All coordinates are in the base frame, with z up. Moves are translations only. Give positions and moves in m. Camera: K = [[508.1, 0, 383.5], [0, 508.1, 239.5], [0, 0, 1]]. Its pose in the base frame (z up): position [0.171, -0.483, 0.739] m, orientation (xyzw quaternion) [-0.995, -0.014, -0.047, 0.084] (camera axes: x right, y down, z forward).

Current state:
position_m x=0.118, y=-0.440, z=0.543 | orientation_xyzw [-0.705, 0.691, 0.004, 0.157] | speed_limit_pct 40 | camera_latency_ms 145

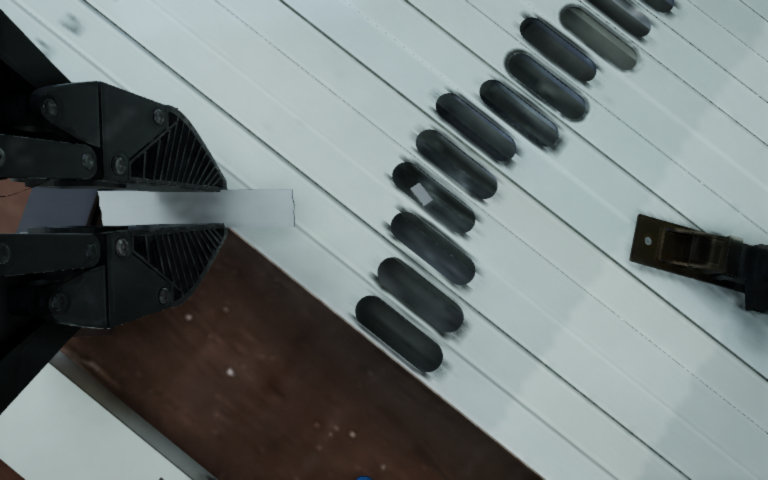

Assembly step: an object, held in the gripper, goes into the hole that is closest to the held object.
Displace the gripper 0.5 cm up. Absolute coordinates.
x=0.118, y=-0.440, z=0.548
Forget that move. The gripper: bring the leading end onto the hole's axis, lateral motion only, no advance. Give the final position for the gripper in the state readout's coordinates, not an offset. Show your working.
Now at x=0.118, y=-0.440, z=0.543
Move by x=0.000, y=0.002, z=-0.009
x: 0.118 + 0.000 = 0.118
y: -0.440 + 0.002 = -0.438
z: 0.543 - 0.009 = 0.534
So: x=0.118, y=-0.438, z=0.534
